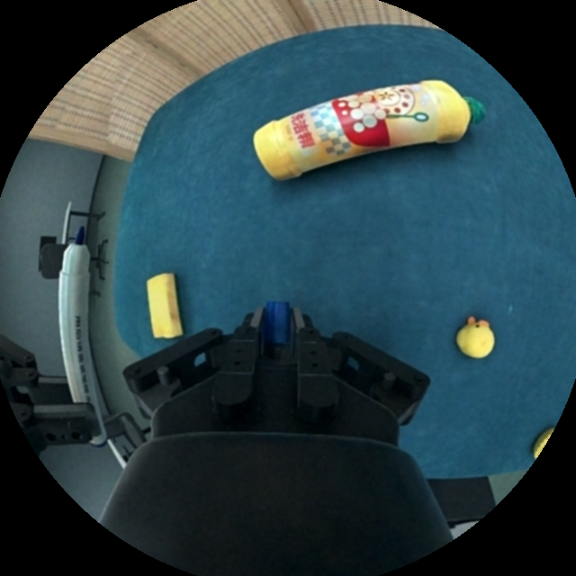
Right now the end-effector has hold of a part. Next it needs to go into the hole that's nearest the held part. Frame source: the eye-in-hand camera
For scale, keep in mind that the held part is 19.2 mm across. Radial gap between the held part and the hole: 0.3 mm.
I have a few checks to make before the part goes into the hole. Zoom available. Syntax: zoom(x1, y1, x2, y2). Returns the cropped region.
zoom(230, 280, 330, 380)
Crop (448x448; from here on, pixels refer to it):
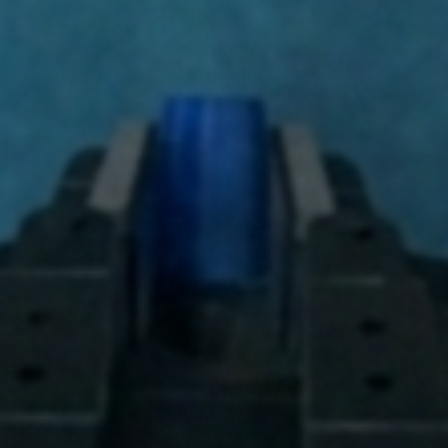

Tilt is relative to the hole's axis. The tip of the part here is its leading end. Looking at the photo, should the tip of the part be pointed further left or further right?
It should be pointed further left.

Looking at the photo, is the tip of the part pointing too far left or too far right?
It's pointing too far right.

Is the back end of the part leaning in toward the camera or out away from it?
away

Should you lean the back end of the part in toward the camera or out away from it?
toward

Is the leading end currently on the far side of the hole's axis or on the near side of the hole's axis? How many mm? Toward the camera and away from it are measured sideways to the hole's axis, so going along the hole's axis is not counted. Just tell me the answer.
12 mm to the far side

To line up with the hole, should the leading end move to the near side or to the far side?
Near side
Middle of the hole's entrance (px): (202,328)
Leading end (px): (210,272)
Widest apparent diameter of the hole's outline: 129 px
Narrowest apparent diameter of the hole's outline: 59 px
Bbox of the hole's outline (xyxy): [139, 297, 265, 362]
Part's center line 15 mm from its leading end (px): (212,182)
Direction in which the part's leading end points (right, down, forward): [-0.02, 1.00, -0.08]
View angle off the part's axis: 80 degrees
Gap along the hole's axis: 4 mm
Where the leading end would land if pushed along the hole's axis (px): (204,293)
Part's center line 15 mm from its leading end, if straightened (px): (231,189)
